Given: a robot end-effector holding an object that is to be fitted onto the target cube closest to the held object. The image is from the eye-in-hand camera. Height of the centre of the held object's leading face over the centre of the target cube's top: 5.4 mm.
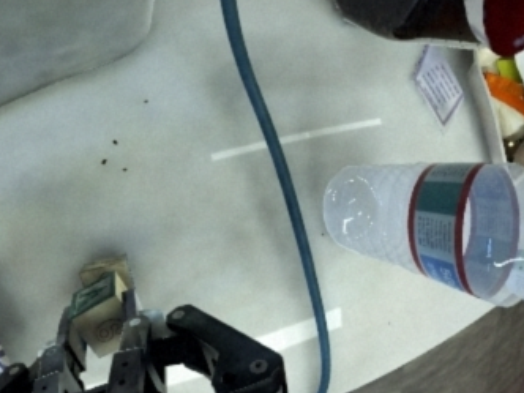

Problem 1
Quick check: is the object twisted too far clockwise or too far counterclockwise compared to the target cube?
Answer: counterclockwise

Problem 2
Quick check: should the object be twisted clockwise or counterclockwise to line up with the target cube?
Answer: clockwise

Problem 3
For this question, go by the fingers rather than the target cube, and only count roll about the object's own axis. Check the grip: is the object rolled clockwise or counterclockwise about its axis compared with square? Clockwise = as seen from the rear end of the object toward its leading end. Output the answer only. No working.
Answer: counterclockwise

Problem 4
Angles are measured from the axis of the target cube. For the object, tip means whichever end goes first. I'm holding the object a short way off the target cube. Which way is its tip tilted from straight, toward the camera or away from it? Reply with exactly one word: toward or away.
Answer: toward

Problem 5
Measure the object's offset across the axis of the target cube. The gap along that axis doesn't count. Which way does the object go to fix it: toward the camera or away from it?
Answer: Toward the camera, 6 mm.

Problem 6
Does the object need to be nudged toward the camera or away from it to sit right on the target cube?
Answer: Toward it

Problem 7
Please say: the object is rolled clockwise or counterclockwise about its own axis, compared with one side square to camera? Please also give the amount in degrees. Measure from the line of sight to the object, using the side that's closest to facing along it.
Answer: 34° counterclockwise

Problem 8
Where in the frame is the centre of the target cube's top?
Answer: (109, 289)

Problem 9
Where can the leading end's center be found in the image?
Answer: (106, 301)

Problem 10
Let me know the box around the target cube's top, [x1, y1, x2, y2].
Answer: [78, 259, 139, 318]

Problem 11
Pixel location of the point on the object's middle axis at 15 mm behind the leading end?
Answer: (106, 314)

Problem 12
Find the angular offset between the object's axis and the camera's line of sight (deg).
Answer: 29

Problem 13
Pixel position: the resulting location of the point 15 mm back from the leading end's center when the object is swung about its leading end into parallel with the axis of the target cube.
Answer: (105, 309)

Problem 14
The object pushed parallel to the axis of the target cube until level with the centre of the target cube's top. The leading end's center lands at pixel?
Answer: (107, 298)
